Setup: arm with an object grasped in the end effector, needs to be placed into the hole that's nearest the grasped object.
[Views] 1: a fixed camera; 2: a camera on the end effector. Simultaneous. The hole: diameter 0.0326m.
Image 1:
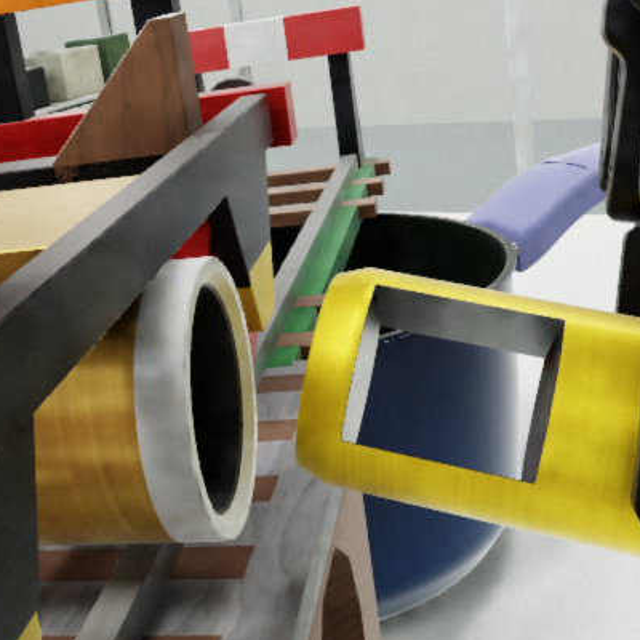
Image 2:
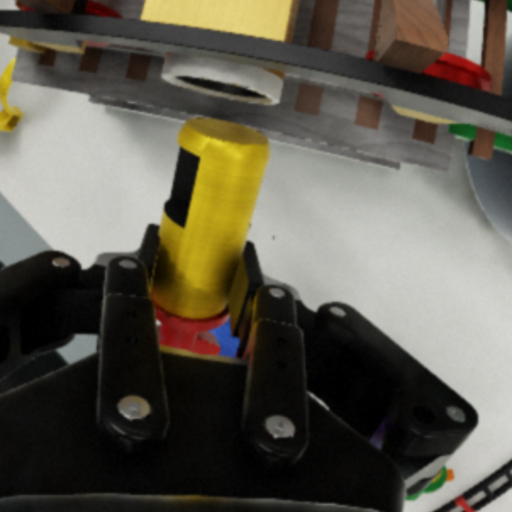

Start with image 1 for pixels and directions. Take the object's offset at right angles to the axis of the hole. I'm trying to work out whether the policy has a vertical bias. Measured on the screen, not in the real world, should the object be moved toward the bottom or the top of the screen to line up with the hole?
Bottom
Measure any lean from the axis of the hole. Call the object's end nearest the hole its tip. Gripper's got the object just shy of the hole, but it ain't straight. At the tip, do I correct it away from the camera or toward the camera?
Away
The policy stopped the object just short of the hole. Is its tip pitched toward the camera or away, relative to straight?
Its tip is pitched toward the camera.
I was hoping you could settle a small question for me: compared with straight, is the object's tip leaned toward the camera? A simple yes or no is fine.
Yes
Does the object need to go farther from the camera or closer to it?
Closer to the camera, by 5.0 mm.
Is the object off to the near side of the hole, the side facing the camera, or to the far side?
far
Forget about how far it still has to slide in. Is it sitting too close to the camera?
No
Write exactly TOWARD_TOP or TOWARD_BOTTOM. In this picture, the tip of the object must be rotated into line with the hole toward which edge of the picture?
TOWARD_BOTTOM
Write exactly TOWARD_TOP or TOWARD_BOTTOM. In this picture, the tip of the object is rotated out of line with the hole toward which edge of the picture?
TOWARD_TOP
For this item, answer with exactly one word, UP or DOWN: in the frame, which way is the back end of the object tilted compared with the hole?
DOWN
